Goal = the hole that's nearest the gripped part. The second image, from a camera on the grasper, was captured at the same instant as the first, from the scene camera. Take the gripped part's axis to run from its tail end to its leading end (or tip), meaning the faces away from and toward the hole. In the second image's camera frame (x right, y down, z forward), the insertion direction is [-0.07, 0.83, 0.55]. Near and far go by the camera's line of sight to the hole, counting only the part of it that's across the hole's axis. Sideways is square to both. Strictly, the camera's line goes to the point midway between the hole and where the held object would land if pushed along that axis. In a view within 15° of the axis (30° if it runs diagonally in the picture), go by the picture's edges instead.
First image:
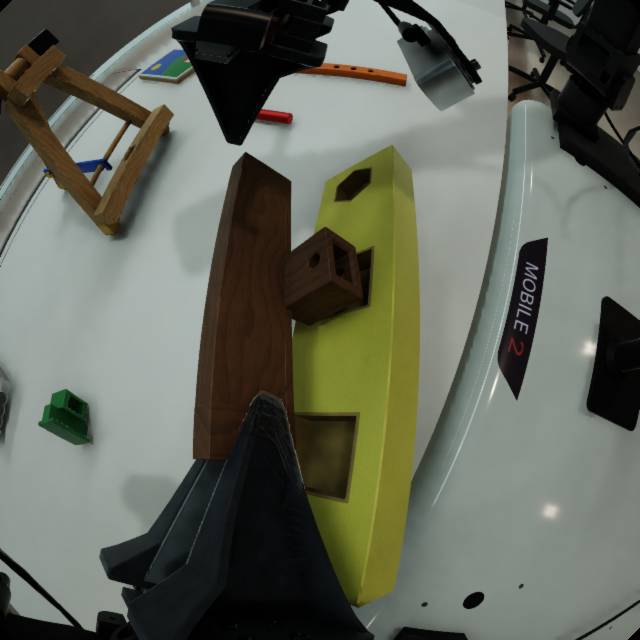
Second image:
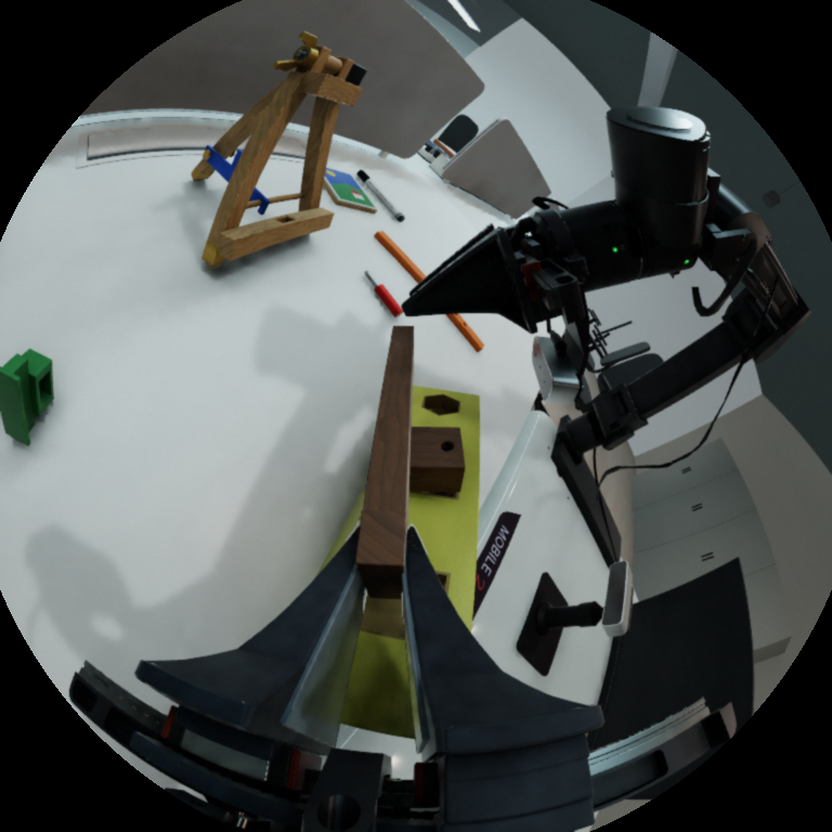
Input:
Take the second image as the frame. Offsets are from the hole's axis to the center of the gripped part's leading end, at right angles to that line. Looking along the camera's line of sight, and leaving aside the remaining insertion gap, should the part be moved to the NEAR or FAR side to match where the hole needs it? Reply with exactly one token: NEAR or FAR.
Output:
FAR
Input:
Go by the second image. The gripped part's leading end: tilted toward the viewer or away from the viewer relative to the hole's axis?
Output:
Away
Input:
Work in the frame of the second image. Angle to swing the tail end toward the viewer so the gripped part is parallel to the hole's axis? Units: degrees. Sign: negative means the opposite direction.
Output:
-7
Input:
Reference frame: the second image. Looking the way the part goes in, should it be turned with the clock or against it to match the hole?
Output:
With it
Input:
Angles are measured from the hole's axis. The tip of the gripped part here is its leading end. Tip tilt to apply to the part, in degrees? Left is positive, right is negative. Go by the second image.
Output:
+3°
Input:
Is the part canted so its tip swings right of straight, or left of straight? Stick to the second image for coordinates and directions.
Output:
Right
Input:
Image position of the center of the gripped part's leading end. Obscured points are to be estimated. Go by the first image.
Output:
[332, 286]
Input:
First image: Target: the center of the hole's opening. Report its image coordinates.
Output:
[339, 285]
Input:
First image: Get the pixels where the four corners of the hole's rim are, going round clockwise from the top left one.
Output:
[317, 270], [371, 248], [367, 304], [308, 321]
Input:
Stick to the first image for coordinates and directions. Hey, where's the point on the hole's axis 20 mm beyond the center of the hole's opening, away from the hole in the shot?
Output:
[311, 263]
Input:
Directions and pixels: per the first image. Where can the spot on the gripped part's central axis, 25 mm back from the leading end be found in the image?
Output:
[290, 265]
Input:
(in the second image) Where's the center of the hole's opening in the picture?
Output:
[427, 472]
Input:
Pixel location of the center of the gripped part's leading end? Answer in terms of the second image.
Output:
[429, 471]
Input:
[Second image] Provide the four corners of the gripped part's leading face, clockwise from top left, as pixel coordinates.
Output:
[400, 451], [456, 452], [460, 492], [398, 491]
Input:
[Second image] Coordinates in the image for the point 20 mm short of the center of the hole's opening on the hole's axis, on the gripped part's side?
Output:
[430, 445]
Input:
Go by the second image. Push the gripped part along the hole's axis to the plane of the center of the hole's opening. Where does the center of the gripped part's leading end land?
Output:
[428, 478]
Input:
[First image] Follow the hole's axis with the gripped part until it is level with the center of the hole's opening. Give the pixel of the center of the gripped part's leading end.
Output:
[340, 292]
